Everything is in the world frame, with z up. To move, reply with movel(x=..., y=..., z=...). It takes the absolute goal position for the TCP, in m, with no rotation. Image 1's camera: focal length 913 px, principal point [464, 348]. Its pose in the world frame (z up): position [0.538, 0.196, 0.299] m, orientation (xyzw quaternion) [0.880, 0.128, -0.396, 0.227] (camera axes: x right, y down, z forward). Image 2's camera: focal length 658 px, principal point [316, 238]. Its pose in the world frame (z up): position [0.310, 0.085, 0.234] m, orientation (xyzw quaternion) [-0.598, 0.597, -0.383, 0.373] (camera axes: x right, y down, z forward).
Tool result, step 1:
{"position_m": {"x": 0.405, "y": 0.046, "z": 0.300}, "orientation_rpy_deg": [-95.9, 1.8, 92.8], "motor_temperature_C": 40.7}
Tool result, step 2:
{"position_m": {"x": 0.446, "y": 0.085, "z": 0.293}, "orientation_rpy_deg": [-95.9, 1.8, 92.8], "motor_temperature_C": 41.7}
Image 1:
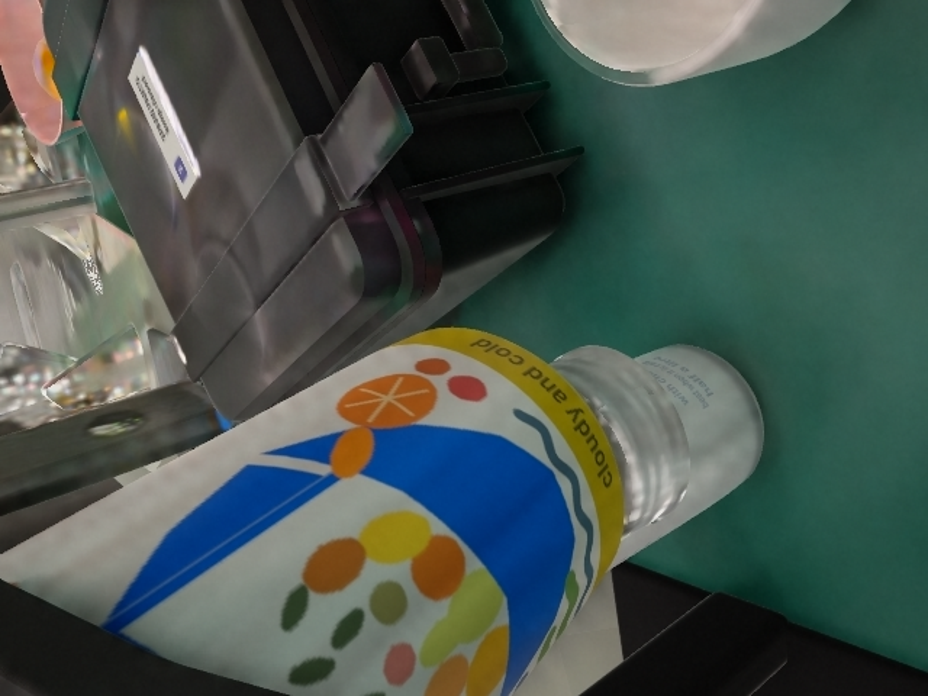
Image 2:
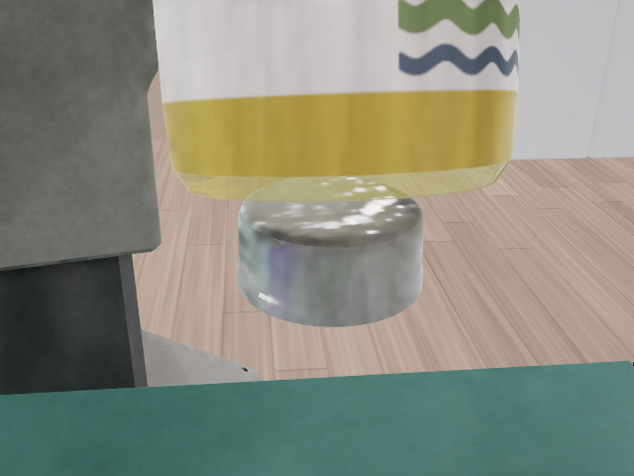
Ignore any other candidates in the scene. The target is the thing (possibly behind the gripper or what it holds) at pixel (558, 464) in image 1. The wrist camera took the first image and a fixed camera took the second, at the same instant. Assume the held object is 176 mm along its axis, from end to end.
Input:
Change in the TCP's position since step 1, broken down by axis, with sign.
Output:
{"x": 0.041, "y": 0.039, "z": -0.007}

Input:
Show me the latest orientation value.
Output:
[-95.9, 1.8, 92.8]

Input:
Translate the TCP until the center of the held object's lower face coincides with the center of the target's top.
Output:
movel(x=0.456, y=0.086, z=0.284)

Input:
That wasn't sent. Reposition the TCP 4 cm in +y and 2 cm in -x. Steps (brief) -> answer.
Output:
Now at {"x": 0.446, "y": 0.085, "z": 0.293}
Move by {"x": -0.020, "y": 0.040, "z": 0.000}
x: 0.446 - 0.020 = 0.426
y: 0.085 + 0.040 = 0.125
z: 0.293 + 0.000 = 0.293
Answer: movel(x=0.426, y=0.125, z=0.293)
